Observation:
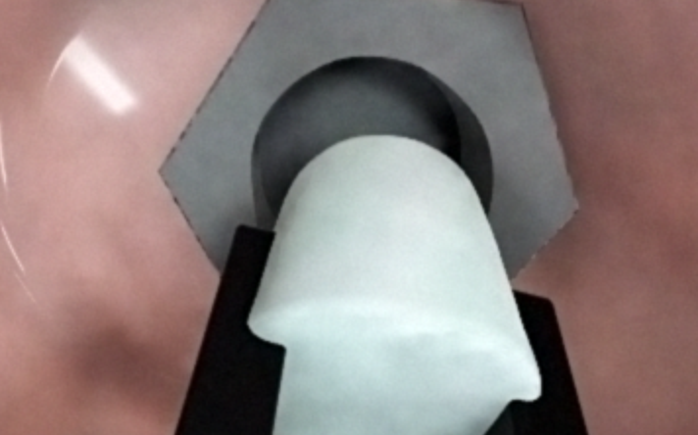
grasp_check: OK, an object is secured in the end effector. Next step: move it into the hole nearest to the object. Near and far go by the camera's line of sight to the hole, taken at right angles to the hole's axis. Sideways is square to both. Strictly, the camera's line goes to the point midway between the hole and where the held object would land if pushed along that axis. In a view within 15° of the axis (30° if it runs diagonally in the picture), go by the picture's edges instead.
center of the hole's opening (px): (375, 191)
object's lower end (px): (381, 225)
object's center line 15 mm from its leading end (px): (381, 305)
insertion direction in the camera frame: [-0.04, -0.41, 0.91]
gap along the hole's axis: 5.4 mm
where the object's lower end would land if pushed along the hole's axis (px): (376, 211)
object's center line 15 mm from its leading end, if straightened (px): (400, 274)
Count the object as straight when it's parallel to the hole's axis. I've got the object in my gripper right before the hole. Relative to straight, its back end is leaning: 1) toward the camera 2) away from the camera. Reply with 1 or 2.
2
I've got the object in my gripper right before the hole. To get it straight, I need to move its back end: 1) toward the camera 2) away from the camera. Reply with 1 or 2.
1
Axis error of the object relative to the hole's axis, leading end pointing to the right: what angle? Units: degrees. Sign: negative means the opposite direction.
13
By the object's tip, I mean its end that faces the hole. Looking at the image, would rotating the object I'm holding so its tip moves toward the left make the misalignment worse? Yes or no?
No
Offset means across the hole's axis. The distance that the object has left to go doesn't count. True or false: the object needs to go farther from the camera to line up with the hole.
False
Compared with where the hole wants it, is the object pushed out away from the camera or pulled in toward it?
Pushed out
